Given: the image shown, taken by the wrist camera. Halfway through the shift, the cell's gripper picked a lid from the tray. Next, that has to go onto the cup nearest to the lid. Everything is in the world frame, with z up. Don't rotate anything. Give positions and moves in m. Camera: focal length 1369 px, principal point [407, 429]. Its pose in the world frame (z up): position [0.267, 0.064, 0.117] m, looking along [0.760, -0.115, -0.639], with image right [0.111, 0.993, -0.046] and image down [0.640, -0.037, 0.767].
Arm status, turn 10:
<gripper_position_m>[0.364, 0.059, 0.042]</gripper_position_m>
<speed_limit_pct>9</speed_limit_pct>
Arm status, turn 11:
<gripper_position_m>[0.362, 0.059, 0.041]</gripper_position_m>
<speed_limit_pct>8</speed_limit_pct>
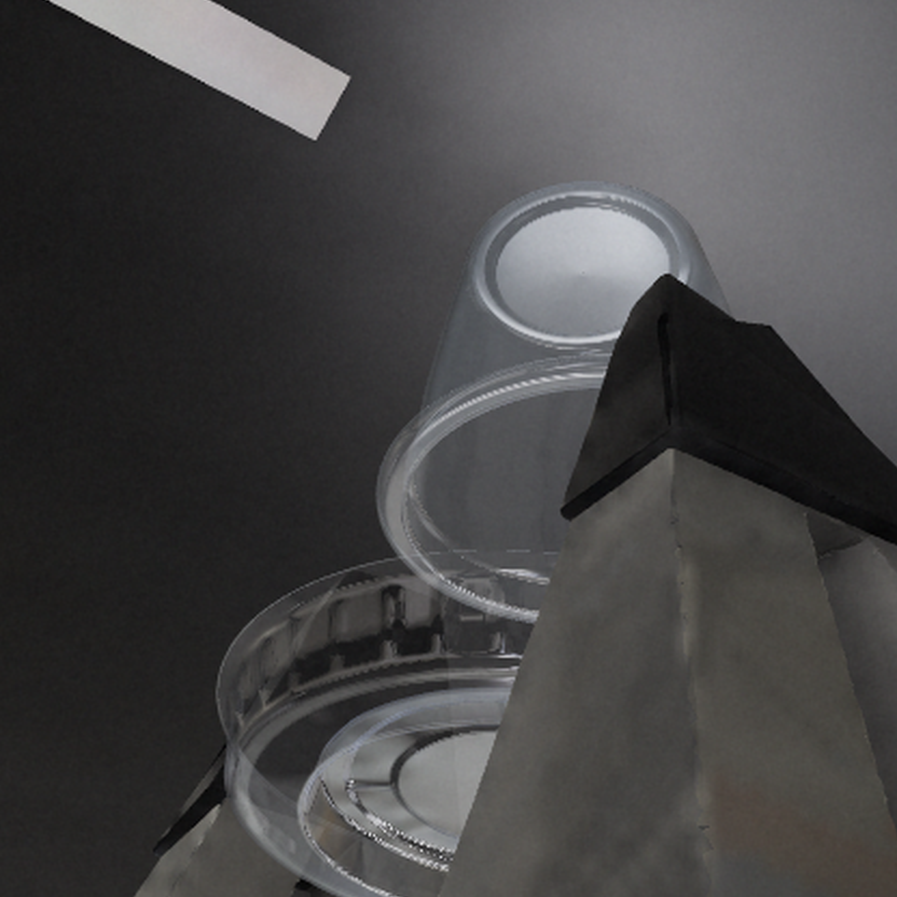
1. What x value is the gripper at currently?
0.362 m

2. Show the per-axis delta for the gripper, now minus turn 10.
[-0.002, 0.000, -0.001]

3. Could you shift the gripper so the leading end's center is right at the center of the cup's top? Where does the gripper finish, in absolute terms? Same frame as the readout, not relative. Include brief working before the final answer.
Now at [0.362, 0.059, 0.041]
Move by [0.015, 0.007, -0.032]
x: 0.362 + 0.015 = 0.377
y: 0.059 + 0.007 = 0.066
z: 0.041 - 0.032 = 0.009
=> [0.377, 0.066, 0.009]

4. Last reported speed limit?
8%
